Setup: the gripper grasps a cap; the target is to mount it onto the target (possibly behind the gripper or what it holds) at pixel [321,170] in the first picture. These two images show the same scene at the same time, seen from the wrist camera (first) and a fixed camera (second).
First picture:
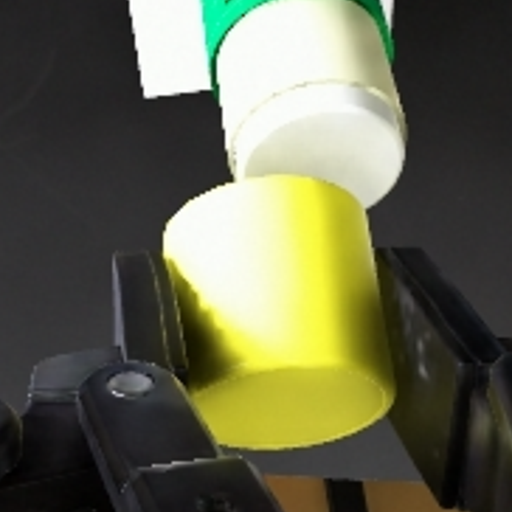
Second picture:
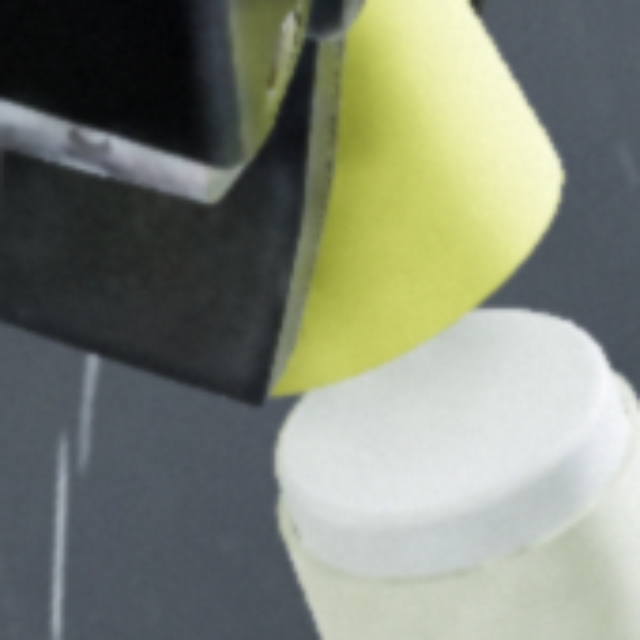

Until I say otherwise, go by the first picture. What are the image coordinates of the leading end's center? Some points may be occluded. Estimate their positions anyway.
[264, 233]
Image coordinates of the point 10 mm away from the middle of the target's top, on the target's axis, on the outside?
[330, 219]
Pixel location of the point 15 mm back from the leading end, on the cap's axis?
[275, 321]
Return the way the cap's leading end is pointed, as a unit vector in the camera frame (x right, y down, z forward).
[-0.03, -0.87, 0.49]
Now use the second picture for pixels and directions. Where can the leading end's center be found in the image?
[373, 260]
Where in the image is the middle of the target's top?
[439, 410]
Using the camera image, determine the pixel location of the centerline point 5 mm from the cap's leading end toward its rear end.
[340, 206]
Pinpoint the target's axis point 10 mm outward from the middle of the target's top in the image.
[397, 297]
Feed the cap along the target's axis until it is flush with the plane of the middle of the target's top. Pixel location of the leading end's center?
[401, 338]
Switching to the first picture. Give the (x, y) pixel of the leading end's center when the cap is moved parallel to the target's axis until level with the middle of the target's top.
[259, 200]
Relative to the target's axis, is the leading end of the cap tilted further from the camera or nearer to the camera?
Nearer
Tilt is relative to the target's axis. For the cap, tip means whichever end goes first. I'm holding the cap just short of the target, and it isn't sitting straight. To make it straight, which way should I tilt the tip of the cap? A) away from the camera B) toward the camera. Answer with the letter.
A
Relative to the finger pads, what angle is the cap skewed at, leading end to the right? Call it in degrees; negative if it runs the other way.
1
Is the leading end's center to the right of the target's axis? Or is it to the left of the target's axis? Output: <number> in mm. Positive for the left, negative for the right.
10
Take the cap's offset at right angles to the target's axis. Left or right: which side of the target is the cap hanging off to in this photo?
left
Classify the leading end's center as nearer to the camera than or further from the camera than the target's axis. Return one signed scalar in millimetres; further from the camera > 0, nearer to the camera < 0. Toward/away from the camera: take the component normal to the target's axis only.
4
